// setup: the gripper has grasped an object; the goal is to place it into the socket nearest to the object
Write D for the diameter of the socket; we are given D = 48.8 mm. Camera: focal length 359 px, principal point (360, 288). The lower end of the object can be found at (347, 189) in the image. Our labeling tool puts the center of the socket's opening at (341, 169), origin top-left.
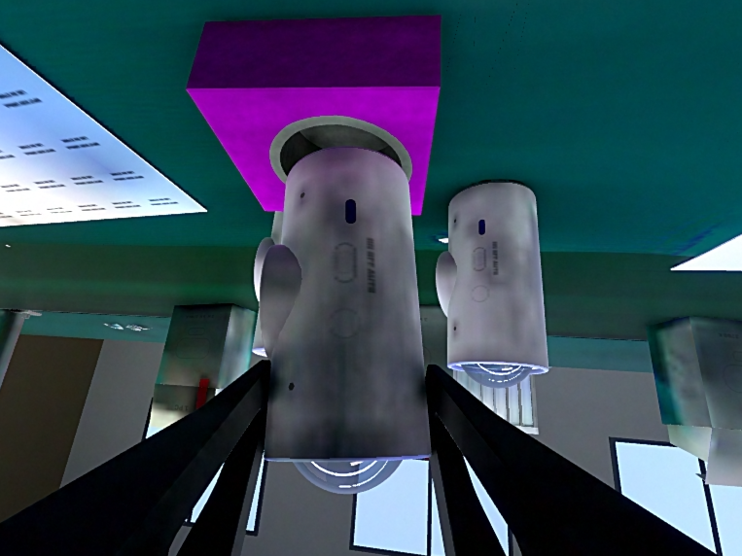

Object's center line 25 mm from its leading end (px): (347, 244)
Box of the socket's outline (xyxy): [280, 124, 402, 202]
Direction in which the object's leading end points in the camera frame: [-0.02, -0.92, 0.39]
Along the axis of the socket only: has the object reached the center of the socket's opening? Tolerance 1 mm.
No
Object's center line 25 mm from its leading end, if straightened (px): (341, 247)
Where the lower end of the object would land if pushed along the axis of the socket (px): (349, 170)
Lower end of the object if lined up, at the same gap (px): (339, 188)
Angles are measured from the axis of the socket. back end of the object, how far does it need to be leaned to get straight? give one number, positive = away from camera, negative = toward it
+6°
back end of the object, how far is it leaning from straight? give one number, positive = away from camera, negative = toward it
-6°
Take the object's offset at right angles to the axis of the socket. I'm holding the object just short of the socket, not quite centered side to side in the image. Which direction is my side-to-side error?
Rightward.
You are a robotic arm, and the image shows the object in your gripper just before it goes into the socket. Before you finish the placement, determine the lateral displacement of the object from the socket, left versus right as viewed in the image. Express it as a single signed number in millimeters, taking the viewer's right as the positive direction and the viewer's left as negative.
+3 mm
